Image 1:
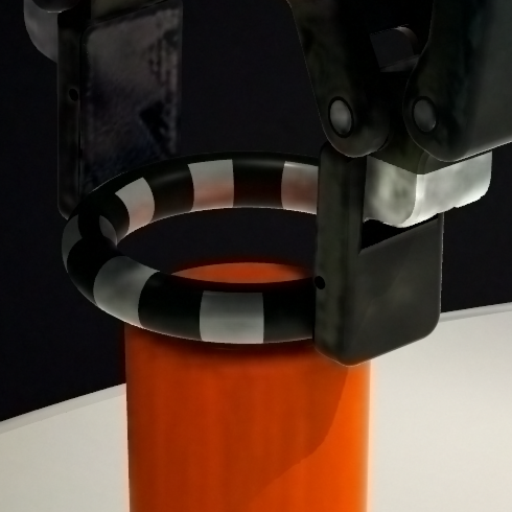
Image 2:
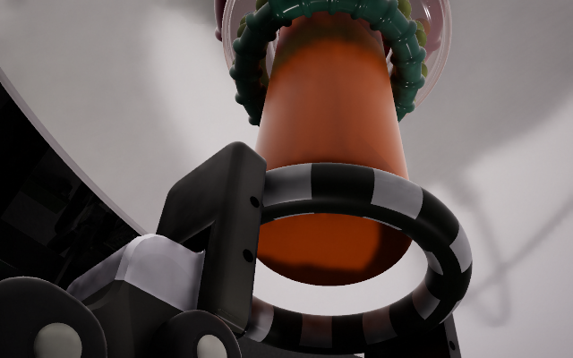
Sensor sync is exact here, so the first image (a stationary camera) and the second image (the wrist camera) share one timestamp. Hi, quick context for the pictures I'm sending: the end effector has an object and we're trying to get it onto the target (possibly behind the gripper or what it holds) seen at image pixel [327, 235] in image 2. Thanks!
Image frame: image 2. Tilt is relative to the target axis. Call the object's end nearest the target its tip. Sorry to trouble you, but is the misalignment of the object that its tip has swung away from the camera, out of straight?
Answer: No
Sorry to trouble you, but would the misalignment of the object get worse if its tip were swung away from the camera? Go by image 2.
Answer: No
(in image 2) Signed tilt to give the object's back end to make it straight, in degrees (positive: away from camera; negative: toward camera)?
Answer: -4°
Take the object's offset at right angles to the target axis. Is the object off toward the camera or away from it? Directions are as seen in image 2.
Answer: away
